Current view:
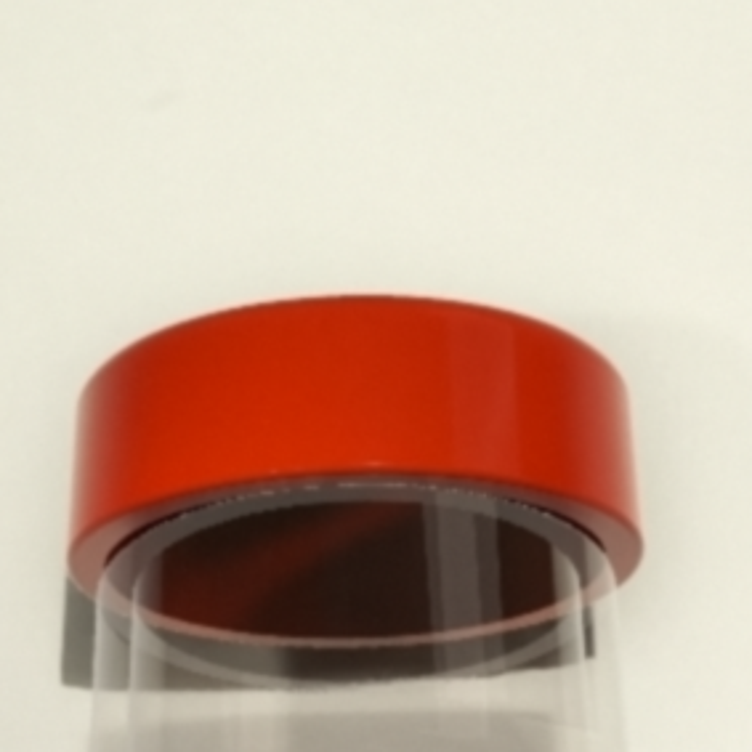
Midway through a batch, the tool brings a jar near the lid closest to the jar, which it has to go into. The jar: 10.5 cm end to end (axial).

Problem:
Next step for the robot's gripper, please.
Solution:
Tilt the jar's rear end 7° farther from the camera, pivoting on its leading end. Move the jar 0.59 cm farther from the camera. Then guide it straight in.
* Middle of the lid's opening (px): (355, 566)
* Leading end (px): (356, 594)
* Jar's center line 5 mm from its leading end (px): (357, 659)
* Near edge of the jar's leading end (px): (354, 481)
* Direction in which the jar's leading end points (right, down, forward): [-0.02, -0.80, 0.60]
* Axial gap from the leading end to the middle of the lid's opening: 0.39 cm
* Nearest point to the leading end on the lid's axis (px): (356, 616)
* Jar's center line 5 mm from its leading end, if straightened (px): (357, 662)
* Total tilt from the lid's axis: 7°
